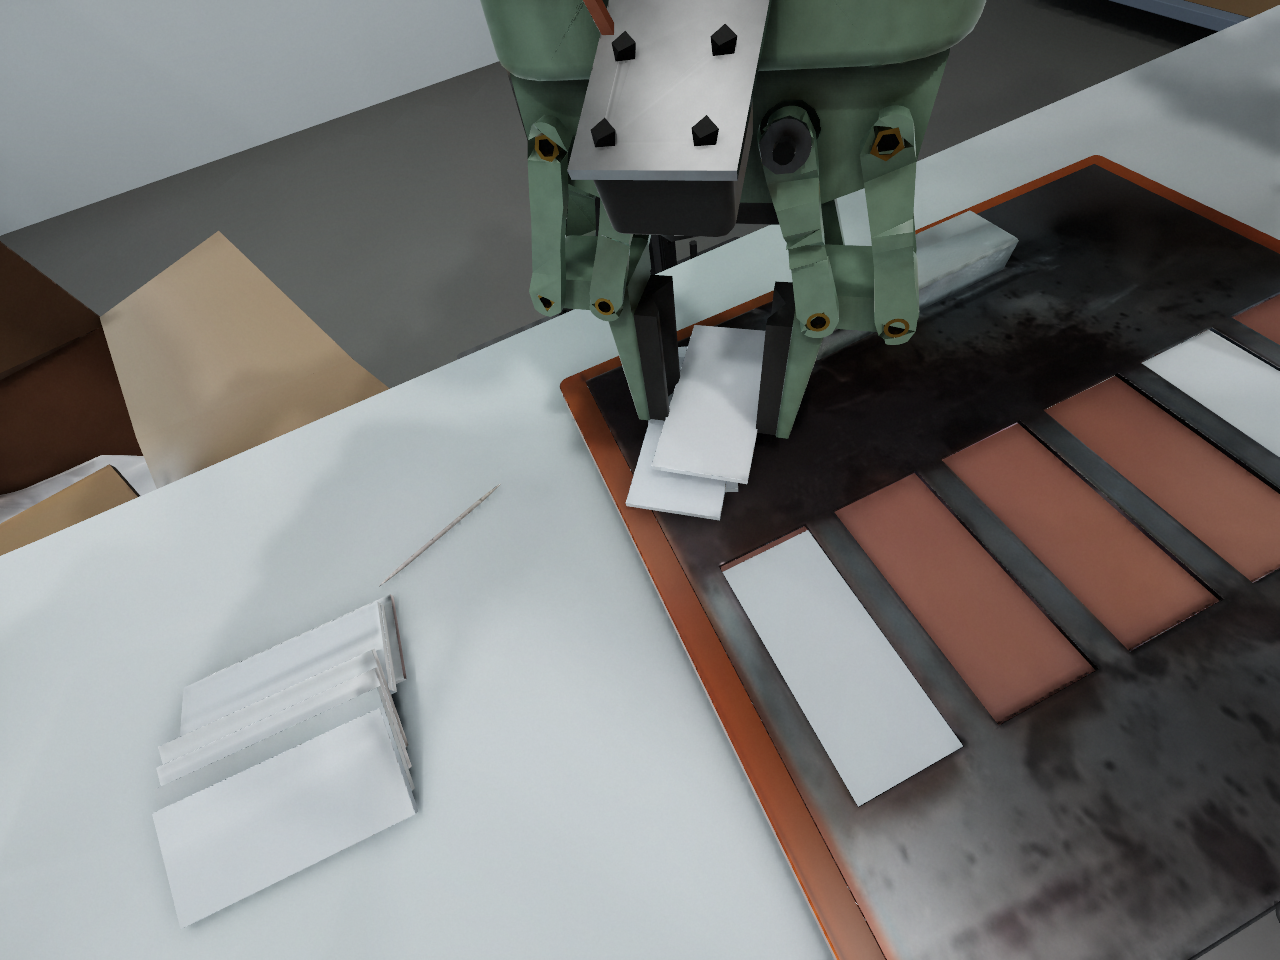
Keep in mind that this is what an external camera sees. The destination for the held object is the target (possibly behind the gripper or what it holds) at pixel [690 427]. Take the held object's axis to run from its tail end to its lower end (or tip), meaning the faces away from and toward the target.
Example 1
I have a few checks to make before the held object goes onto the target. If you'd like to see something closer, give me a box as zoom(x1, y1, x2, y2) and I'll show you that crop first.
zoom(480, 230, 850, 600)
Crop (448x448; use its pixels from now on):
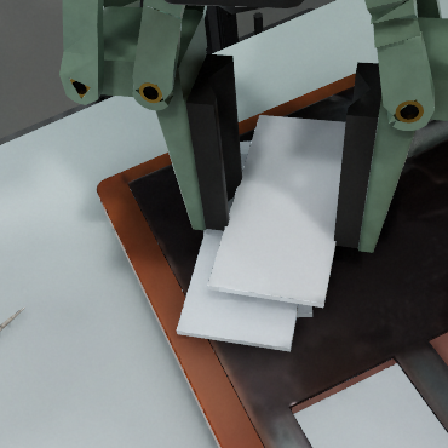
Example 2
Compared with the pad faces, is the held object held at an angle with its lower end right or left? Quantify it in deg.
Unclear from this view: probably between 10.0° left and 31.0° right. A closer look or another angle would help.
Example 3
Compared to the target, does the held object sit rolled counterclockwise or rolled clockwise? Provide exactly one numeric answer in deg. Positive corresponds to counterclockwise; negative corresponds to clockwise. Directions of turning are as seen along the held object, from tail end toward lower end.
-1.3
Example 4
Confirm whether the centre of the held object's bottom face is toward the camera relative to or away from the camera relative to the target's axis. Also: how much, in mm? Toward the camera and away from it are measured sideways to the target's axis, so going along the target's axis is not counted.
Away, 10 mm
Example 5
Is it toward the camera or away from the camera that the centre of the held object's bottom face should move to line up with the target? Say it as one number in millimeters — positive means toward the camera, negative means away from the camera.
10
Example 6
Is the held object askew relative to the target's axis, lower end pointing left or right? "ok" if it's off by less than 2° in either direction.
ok
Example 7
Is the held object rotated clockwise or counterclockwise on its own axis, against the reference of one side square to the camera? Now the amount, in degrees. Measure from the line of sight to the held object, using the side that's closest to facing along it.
Clockwise, 10.8°
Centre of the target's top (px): x=255, y=239
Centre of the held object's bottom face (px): x=288, y=203
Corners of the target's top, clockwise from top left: x=227, y=151, x=325, y=159, x=290, y=349, x=174, y=331
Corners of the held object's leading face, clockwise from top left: x=259, y=119, x=358, y=127, x=323, y=307, x=207, y=289
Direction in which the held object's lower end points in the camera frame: [0.13, 0.52, 0.84]
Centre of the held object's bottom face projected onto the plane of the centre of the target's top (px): x=288, y=213
